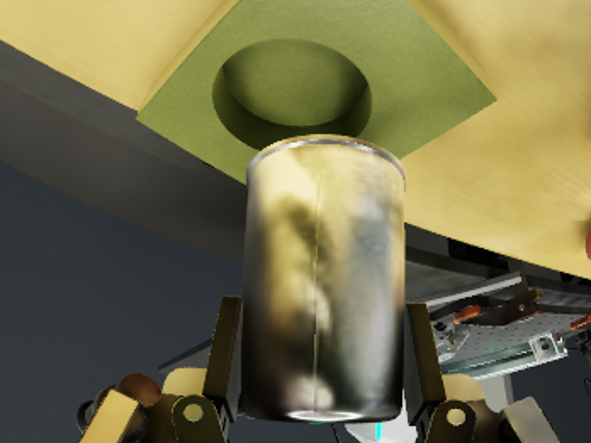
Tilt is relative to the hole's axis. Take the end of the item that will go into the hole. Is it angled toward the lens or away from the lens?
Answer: Toward the lens
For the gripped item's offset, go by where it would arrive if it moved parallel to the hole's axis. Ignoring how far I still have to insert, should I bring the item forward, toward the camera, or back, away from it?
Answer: I should bring it forward.
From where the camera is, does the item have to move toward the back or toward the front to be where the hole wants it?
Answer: front
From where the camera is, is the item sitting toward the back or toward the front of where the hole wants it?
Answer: back
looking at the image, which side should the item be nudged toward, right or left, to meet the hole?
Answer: left
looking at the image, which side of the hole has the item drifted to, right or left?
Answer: right
